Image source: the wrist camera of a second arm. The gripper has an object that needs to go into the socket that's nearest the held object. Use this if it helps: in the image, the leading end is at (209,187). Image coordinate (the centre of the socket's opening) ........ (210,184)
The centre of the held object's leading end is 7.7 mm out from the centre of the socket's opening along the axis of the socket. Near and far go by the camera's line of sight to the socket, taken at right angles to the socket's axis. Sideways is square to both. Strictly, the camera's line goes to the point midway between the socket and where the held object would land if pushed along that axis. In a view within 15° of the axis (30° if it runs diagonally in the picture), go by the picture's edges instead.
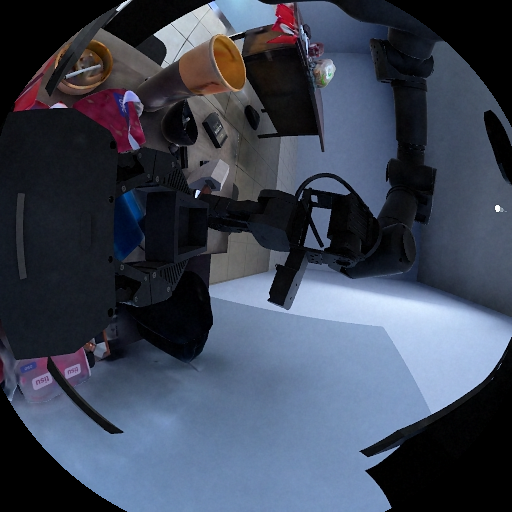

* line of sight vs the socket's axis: 55 deg
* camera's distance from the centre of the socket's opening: 39.4 cm
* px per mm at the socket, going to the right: 0.5
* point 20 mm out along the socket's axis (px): (206,192)
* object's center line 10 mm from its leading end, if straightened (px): (207,191)
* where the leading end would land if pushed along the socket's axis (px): (210,184)
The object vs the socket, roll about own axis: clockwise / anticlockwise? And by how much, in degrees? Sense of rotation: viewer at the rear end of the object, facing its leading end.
Hard to tell from this view: probably between 18 deg clockwise and 16 deg anticlockwise. I'd look again from closer, or from another side.
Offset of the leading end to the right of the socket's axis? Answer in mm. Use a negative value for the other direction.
0
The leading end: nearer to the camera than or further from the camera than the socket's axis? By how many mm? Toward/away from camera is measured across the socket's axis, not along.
Can't tell exactly from this view: somewhere between 12 mm nearer and 2 mm further. I'd look again from closer, or from another side.
